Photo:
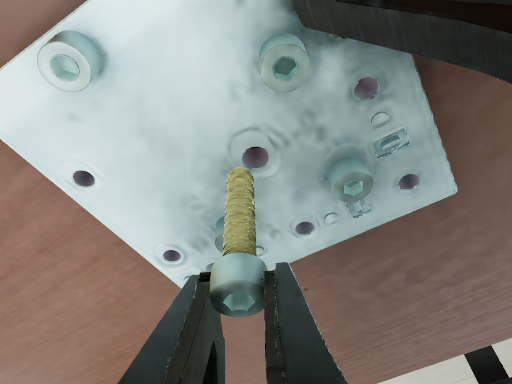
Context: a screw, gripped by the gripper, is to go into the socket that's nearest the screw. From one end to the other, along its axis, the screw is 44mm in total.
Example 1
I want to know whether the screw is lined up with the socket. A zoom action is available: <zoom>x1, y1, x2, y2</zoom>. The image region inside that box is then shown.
<zoom>170, 110, 310, 250</zoom>
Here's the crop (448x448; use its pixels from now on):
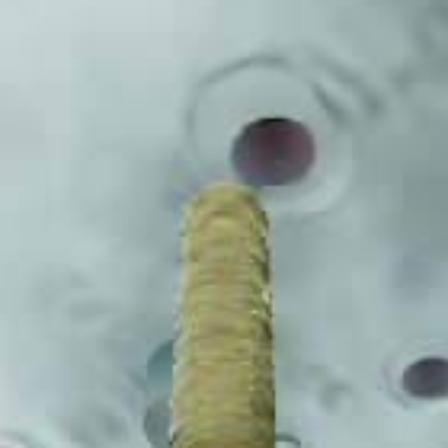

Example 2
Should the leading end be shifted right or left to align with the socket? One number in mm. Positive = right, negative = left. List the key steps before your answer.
Leading end at (226, 207), socket at (274, 154)
Gap along the axis ≈ 9.5 mm
Pushed straight in, it lands at (225, 149)
Its miss has a component of 49.3 px left
Scale that way ≈ 10.24 px/mm
Offset = 49.3 / 10.24 = 4.8 mm
Final answer: 4.8

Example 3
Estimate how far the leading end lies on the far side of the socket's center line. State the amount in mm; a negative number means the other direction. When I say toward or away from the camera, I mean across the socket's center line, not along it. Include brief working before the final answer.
Leading end at (226, 207), socket at (274, 154)
Gap along the axis ≈ 9.5 mm
Pushed straight in, it lands at (225, 149)
Its miss has a component of 6.4 px toward the camera
Scale that way ≈ 8.56 px/mm
Offset = 6.4 / 8.56 = 0.7 mm
Final answer: -0.7

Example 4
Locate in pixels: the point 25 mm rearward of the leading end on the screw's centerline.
(224, 403)

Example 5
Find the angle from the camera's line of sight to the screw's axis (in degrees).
36°

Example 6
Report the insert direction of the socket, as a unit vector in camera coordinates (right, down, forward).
[-0.04, -0.63, 0.78]

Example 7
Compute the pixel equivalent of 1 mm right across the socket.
10.2

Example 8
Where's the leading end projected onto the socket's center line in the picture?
(279, 211)

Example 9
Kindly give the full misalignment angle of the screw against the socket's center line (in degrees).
1°
